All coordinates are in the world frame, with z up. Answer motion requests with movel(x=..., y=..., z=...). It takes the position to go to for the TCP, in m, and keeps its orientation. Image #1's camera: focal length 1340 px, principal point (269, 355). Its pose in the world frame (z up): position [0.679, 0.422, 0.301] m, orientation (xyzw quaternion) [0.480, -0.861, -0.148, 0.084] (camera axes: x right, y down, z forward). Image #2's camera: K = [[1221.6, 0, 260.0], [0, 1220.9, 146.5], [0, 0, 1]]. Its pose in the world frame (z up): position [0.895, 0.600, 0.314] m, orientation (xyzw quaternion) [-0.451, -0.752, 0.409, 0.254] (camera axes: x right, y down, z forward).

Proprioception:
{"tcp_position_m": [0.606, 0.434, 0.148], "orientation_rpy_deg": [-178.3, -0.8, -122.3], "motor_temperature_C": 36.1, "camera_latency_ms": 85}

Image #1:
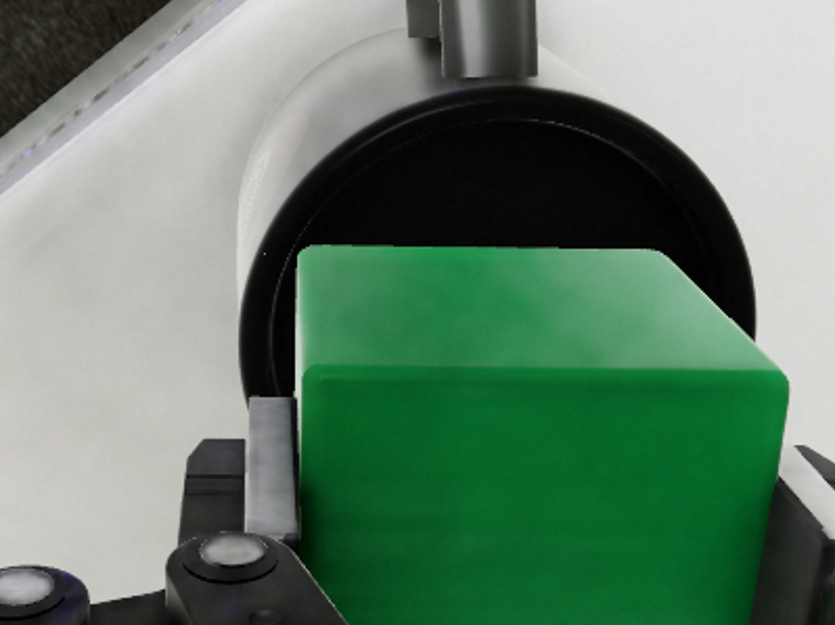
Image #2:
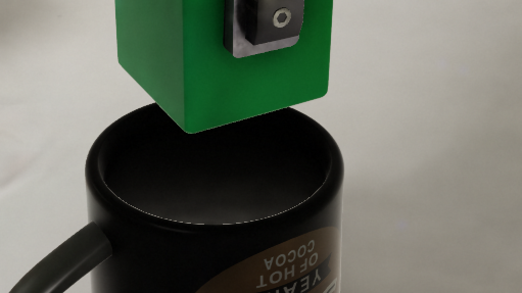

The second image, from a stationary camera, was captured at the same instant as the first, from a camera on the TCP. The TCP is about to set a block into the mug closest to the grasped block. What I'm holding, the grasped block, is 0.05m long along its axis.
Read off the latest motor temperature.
36.1 C
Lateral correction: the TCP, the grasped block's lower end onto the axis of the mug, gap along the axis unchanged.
movel(x=0.598, y=0.427, z=0.148)
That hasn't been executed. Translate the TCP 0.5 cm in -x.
movel(x=0.601, y=0.434, z=0.148)
